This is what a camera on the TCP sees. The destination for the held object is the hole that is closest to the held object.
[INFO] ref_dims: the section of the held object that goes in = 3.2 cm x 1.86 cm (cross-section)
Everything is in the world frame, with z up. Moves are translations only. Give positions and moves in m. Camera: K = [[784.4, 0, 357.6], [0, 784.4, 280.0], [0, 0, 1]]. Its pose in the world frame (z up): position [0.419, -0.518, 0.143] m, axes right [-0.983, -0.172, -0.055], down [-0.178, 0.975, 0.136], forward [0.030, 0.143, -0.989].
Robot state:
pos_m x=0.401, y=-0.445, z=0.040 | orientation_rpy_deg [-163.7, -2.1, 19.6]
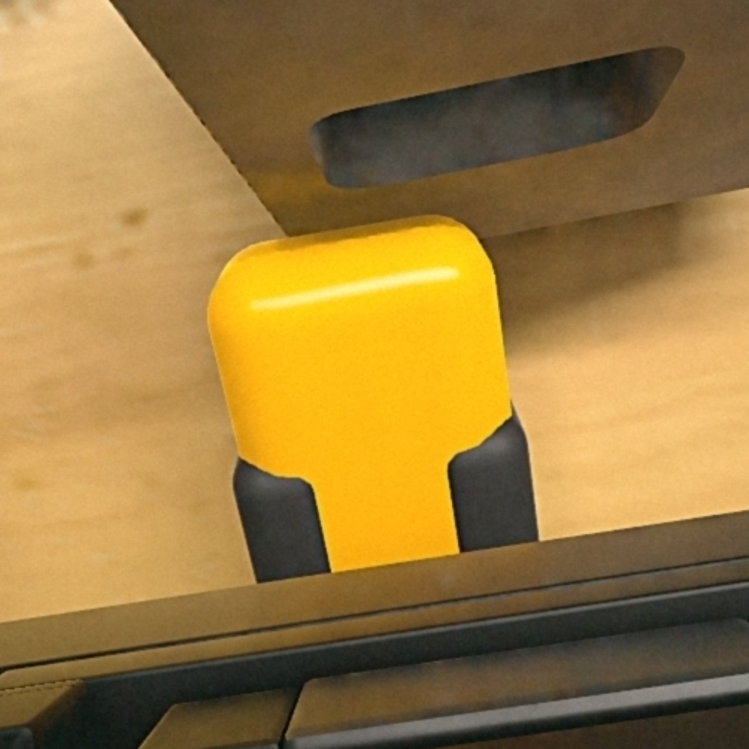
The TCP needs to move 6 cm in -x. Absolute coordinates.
x=0.341, y=-0.445, z=0.040

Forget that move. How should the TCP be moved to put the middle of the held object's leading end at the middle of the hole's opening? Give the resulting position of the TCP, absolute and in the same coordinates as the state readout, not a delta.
x=0.389, y=-0.458, z=0.046
